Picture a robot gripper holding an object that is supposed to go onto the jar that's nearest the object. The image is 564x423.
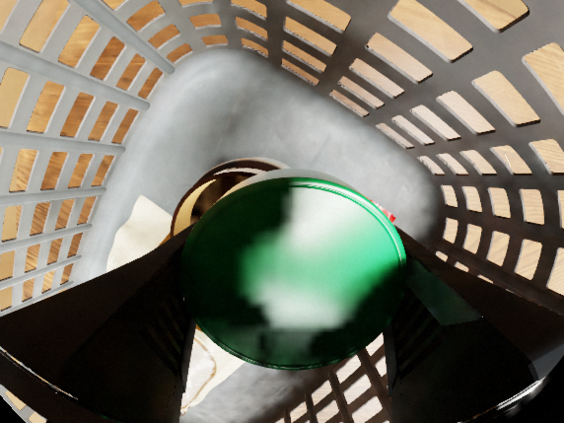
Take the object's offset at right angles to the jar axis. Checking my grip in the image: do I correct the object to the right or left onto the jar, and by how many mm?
Left, 20.0 mm
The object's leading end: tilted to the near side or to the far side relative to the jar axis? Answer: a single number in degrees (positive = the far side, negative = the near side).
-1
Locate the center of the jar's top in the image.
(240, 247)
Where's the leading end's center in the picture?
(293, 263)
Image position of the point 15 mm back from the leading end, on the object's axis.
(294, 285)
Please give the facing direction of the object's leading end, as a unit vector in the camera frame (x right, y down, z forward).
[-0.03, 0.00, 1.00]
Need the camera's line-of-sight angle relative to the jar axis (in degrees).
23
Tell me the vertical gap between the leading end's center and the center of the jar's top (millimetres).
10.4
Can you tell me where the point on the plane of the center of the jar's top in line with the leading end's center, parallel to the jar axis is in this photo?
(292, 253)
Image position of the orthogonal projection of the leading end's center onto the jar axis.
(235, 257)
